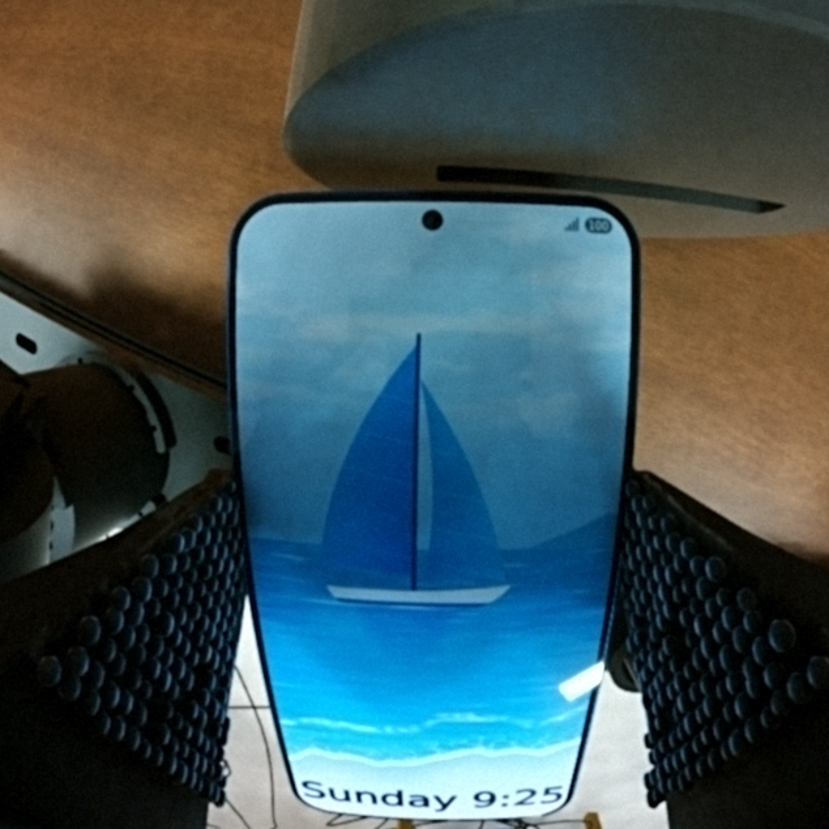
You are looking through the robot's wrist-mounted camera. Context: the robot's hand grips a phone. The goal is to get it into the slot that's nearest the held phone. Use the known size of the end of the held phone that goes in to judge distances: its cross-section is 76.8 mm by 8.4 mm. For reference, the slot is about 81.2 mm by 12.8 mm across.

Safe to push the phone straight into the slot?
Not yet. Shift the phone 37 mm to the right and 19 mm further from the camera. Then guide it straight in.

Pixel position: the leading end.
(439, 191)

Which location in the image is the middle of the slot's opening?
(624, 188)

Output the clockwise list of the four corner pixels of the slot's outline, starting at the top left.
(434, 165), (790, 205), (761, 214), (436, 181)

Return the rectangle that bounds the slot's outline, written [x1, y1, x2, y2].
[434, 165, 790, 214]

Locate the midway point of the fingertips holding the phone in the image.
(431, 500)

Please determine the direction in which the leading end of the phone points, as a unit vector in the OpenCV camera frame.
[0.03, -1.00, -0.03]

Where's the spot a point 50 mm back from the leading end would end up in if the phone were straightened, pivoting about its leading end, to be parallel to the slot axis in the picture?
(427, 463)

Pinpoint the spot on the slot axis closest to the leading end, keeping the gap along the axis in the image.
(624, 218)
